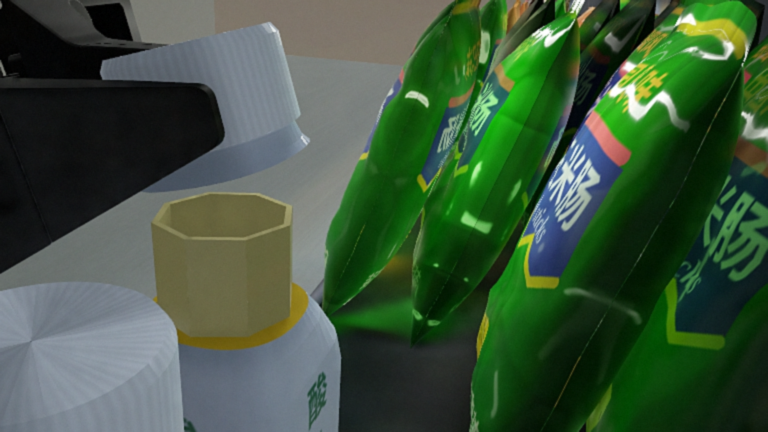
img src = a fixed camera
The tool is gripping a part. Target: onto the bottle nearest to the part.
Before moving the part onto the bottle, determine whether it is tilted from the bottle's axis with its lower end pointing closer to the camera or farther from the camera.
closer
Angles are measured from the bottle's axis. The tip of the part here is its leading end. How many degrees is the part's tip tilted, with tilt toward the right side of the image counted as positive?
15°
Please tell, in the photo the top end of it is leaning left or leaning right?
left
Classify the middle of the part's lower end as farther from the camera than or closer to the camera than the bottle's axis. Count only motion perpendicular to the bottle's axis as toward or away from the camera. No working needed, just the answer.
farther
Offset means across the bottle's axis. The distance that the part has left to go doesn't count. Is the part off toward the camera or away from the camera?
away from the camera
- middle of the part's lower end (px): (226, 161)
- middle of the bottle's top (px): (225, 213)
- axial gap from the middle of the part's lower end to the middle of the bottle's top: 11 mm
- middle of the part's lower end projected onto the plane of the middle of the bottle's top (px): (228, 209)
